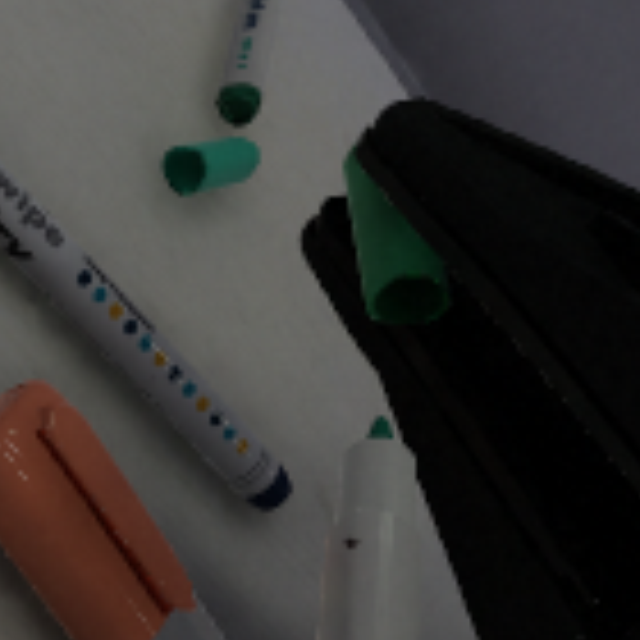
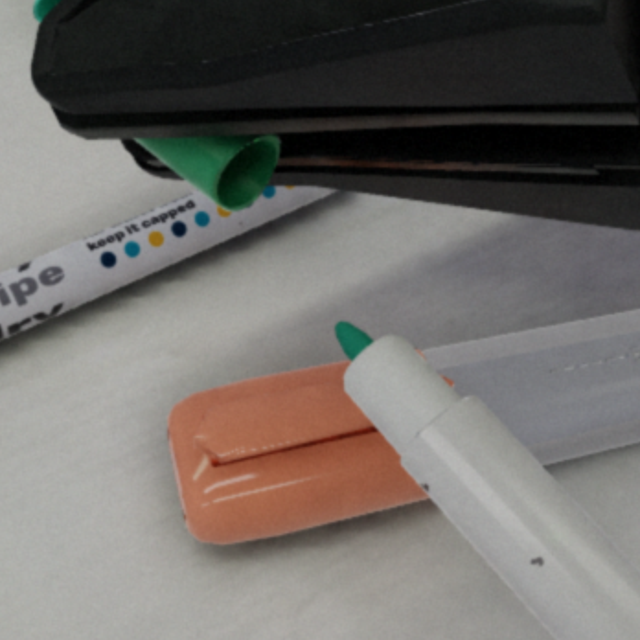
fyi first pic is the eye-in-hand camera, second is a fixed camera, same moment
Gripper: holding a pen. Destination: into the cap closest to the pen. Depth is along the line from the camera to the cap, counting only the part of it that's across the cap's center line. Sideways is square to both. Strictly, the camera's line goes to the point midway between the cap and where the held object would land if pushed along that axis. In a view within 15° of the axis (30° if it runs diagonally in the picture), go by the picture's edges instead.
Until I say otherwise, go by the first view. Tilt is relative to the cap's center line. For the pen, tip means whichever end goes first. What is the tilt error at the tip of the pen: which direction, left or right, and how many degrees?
Right, 9.9°
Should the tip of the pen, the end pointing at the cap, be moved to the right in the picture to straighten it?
No
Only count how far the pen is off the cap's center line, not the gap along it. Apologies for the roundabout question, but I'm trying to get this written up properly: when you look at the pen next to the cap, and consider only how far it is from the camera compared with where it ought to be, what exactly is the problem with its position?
It's too close to the camera
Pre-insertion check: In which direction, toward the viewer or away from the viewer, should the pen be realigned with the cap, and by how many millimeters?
Away from the viewer, 4.2 mm
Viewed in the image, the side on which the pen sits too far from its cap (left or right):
Left
